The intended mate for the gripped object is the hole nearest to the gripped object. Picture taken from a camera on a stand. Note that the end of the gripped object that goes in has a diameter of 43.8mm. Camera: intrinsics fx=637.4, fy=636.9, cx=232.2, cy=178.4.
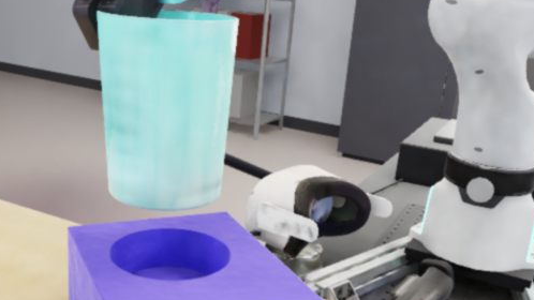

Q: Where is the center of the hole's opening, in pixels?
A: [170, 252]
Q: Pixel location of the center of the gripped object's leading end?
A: [165, 191]
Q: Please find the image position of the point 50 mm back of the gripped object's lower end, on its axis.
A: [169, 58]
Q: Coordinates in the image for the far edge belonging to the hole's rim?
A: [171, 228]
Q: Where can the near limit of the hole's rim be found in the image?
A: [169, 280]
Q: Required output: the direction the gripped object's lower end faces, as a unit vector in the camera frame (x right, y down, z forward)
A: [-0.07, 0.95, 0.32]
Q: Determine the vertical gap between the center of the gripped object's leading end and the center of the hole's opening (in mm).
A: 24.1 mm
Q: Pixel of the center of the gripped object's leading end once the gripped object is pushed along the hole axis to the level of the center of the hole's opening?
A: [162, 249]
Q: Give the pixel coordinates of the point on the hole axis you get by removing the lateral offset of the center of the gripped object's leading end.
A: [173, 193]
